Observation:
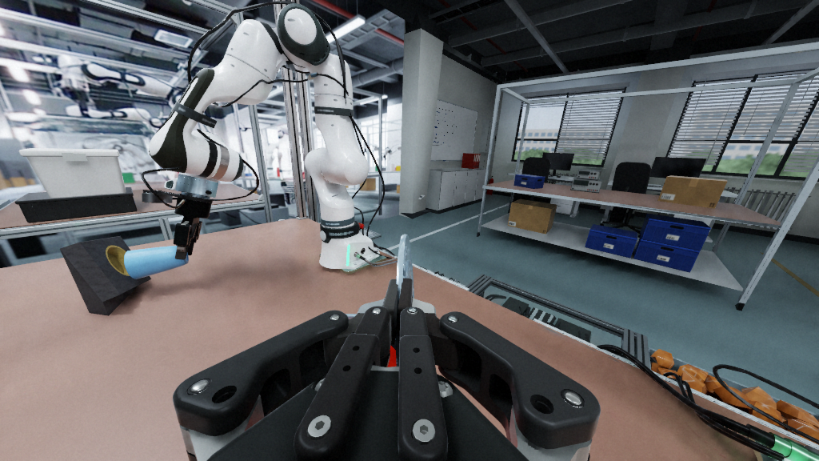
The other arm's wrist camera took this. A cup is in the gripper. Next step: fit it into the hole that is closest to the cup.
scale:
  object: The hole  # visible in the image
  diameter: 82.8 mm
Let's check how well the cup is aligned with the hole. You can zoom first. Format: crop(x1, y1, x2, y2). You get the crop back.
crop(90, 220, 190, 320)
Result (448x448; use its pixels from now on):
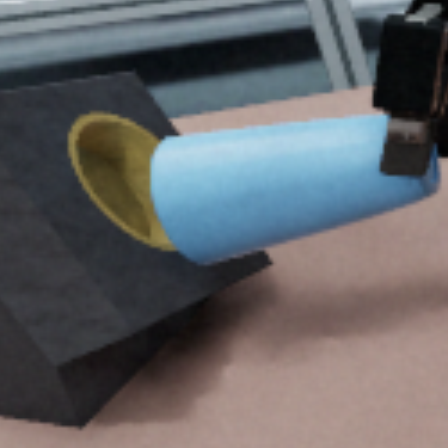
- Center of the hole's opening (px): (141, 182)
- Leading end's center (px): (189, 201)
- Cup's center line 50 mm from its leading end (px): (302, 179)
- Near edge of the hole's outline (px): (97, 197)
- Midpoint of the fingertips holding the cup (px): (417, 171)
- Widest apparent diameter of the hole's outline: 156 px
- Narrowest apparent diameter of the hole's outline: 82 px
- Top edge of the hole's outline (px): (94, 120)
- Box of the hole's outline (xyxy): [76, 120, 201, 244]
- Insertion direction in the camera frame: [-0.82, 0.42, -0.38]
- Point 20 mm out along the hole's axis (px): (184, 166)
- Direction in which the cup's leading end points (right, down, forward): [-0.85, 0.21, -0.48]
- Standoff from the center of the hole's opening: 0.0126 m
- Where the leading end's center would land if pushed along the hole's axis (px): (163, 211)
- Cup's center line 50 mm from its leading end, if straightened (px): (291, 162)

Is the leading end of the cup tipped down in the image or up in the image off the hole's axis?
Up

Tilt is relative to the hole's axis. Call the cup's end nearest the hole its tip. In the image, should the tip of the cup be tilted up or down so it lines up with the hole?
down

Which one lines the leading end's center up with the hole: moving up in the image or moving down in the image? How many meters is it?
Up, 0.0198 m

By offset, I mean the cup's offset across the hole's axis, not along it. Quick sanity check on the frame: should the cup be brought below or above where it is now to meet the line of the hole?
Above

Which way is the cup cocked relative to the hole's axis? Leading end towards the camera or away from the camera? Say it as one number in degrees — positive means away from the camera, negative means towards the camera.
-3

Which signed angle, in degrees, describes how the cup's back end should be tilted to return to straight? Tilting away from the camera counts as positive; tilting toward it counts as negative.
-3°
